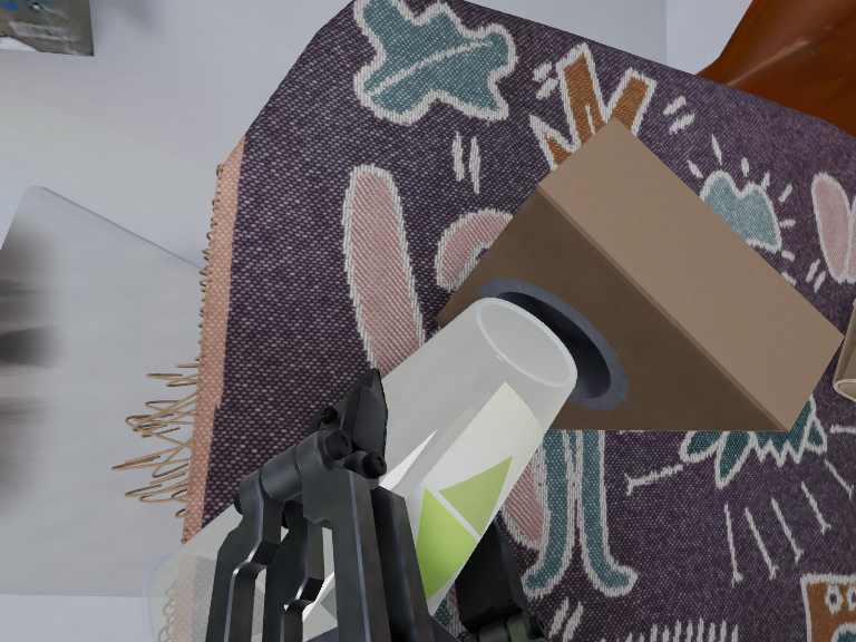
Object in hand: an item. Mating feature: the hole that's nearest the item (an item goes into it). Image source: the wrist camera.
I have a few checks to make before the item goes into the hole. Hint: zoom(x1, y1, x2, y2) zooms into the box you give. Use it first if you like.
zoom(340, 240, 670, 570)
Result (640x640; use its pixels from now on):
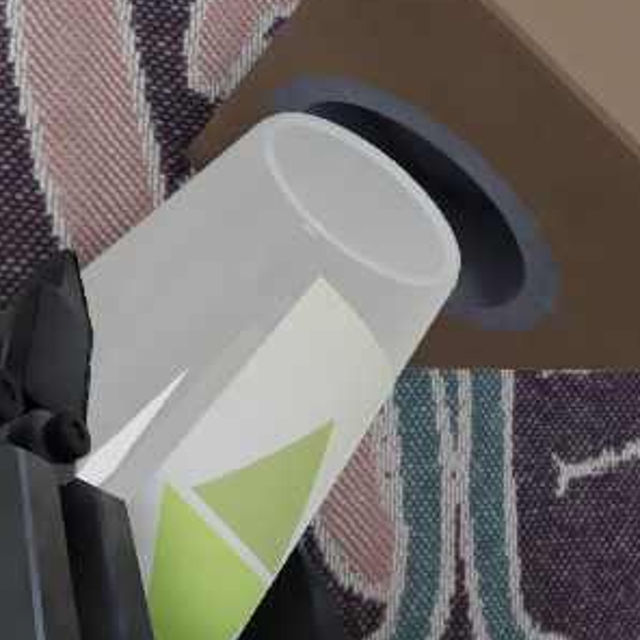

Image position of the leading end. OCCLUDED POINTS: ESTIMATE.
[353, 194]

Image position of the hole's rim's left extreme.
[294, 118]

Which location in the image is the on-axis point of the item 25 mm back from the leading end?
[286, 274]

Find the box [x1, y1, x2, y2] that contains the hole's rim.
[291, 101, 525, 307]

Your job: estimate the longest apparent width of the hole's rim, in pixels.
284

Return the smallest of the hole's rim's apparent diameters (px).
126

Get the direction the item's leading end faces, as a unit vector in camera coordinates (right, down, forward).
[0.66, -0.69, 0.31]

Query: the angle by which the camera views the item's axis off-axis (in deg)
65

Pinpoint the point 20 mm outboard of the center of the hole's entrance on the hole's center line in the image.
[340, 269]

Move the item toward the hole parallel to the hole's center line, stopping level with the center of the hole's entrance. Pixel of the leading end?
[362, 184]

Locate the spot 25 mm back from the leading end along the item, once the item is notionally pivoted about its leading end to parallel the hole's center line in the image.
[282, 269]

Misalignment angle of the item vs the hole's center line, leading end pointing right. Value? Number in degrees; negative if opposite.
-3

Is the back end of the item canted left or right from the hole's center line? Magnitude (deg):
3° right

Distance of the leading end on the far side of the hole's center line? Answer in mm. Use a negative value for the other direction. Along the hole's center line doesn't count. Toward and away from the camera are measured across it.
2

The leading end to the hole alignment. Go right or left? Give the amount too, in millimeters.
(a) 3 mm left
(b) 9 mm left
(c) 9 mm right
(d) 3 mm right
c
